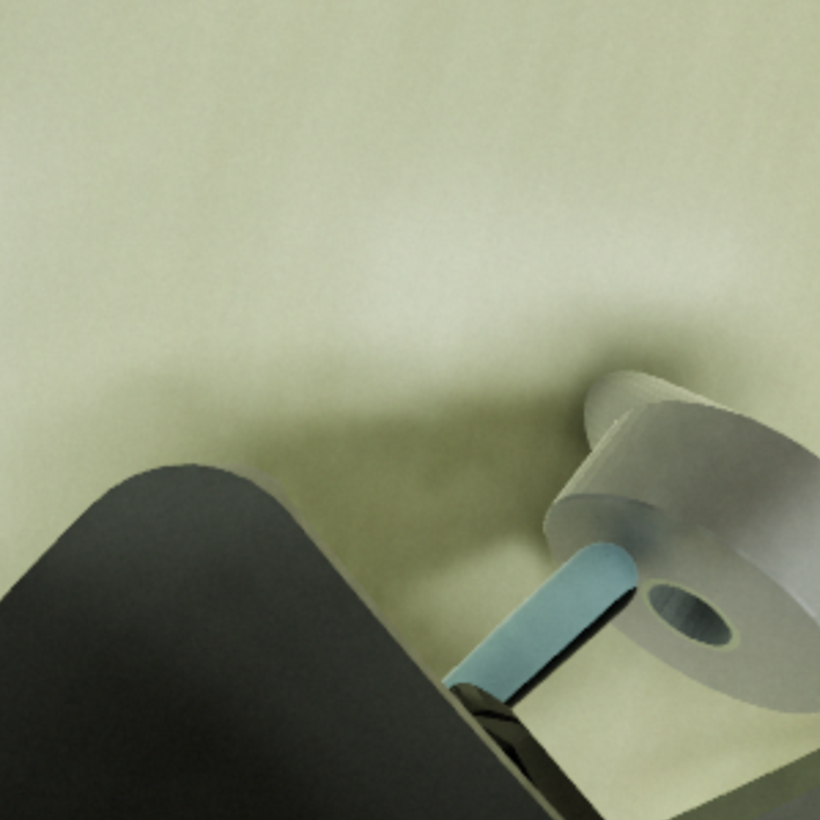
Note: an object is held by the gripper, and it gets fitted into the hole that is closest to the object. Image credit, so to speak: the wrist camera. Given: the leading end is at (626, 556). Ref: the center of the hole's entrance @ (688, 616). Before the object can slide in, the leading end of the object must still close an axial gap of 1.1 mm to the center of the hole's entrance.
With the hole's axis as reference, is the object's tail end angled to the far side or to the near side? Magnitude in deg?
2° to the near side
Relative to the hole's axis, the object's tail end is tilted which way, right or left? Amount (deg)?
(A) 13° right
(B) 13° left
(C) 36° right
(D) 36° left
B
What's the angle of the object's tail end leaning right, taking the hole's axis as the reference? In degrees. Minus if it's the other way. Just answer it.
-13
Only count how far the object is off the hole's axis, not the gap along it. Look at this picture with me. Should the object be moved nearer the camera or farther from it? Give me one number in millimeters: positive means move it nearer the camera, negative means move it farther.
-10.5 mm
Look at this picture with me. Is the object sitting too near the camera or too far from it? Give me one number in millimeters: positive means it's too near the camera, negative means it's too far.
+10.5 mm
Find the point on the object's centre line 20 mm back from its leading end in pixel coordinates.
(547, 626)
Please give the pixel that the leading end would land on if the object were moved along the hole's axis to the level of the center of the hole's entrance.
(629, 552)
